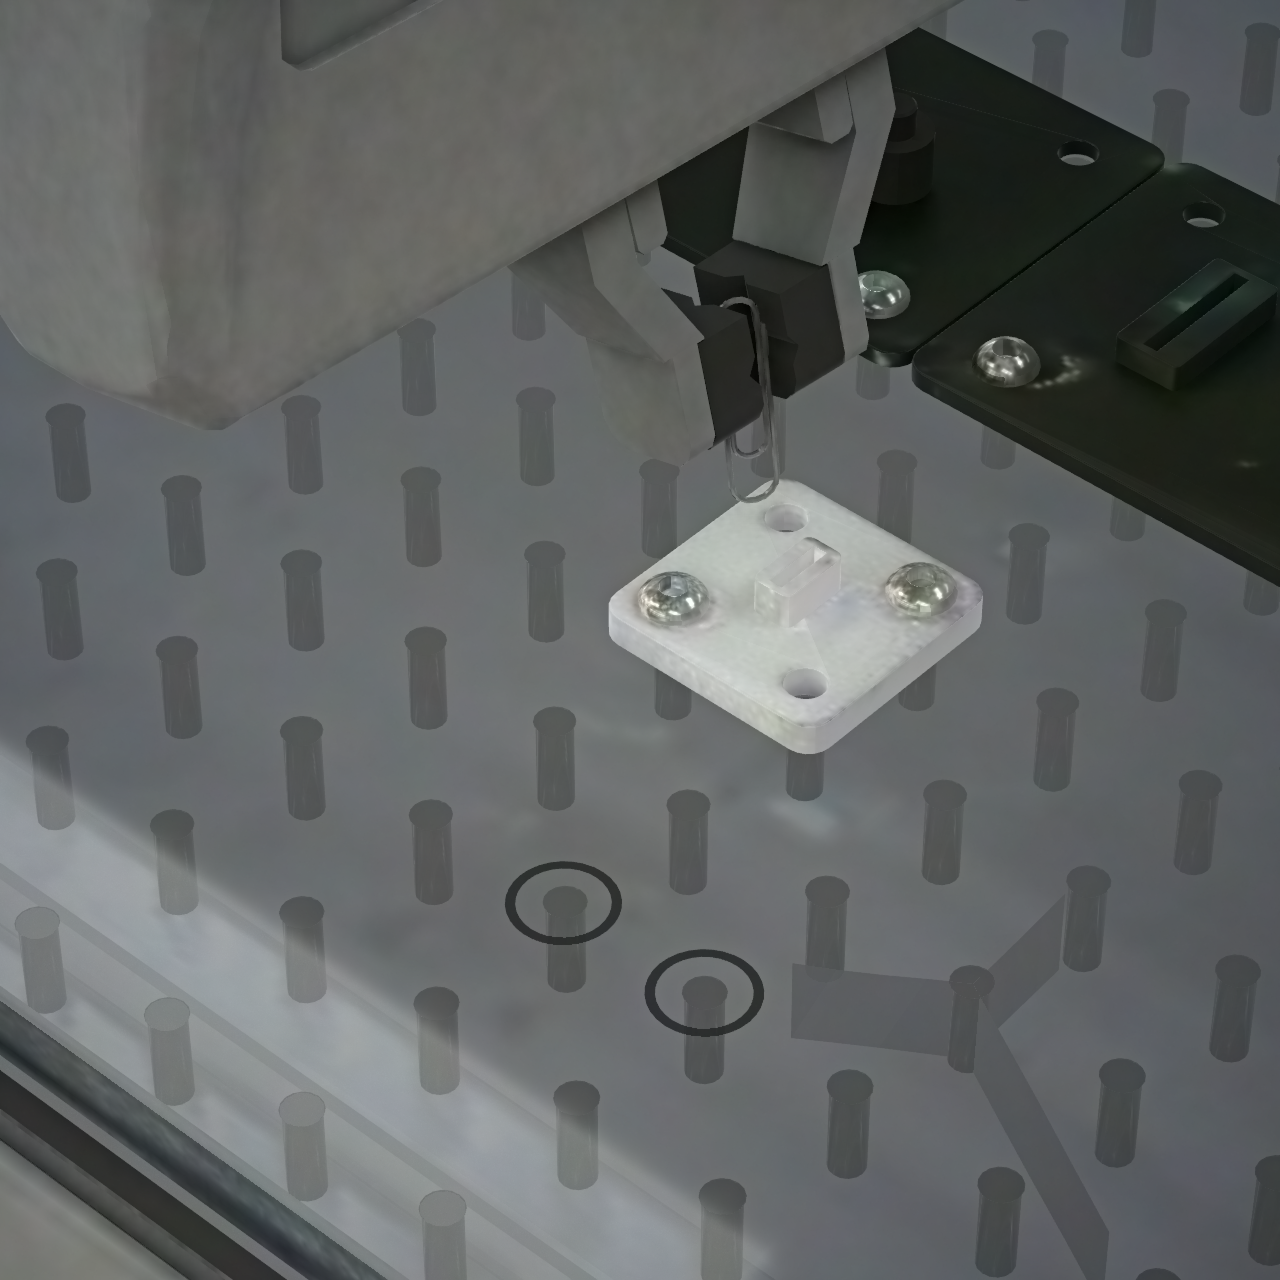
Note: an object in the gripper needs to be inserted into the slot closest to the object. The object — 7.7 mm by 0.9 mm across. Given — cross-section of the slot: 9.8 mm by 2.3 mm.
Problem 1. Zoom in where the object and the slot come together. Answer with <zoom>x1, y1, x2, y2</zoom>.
<zoom>630, 320, 900, 590</zoom>
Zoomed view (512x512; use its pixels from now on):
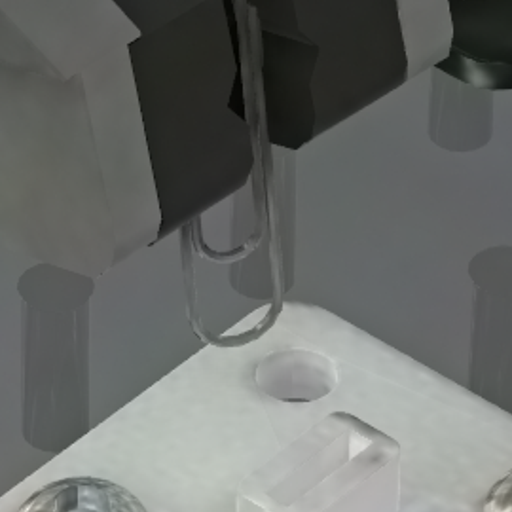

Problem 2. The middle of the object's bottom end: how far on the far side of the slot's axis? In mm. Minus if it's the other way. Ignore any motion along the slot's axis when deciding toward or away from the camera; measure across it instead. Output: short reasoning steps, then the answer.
Leading end at (239, 345), slot at (319, 466)
Gap along the axis ≈ 5.9 mm
Pushed straight in, it lands at (238, 404)
Its miss has a component of 59.5 px away from the camera
Scale that way ≈ 8.84 px/mm
Offset = 59.5 / 8.84 = 6.7 mm
Answer: 6.7

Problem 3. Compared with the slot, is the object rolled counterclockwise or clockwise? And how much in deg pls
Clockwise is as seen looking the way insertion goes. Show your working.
Across its leading end, its midline runs from (203, 355) to (276, 335)
Matched to the slot, that would run from (214, 363) to (265, 326)
So it's rolled about 30° clockwise
Answer: Clockwise, 30°

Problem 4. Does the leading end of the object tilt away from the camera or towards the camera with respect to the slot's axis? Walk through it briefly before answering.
Leading end at (239, 345)
10 mm back along its center line: (229, 235)
If it were straight, that would be at (241, 242)
The difference has a component of 7.9 px away from the camera
At about 8.73 px/mm, that's 7.9 / 8.73 = 0.9 mm
Its upper end leans asin(0.9 / 10) = 5° that way, so its leading end points towards the camera
Answer: Towards

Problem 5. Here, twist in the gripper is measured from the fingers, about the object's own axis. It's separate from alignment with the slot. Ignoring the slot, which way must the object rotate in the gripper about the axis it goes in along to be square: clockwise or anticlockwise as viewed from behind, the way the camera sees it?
anticlockwise

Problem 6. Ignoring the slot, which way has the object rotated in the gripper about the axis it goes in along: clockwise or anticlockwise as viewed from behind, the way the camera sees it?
clockwise

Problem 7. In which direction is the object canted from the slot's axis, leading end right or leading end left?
Right

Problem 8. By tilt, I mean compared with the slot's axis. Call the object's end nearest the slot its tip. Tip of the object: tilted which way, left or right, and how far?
5° to the right

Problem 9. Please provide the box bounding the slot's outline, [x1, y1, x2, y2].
[264, 427, 372, 505]

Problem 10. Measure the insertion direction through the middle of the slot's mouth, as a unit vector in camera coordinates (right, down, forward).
[0.00, 0.74, 0.67]

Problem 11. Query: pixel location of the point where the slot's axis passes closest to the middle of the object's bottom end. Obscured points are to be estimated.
(320, 406)
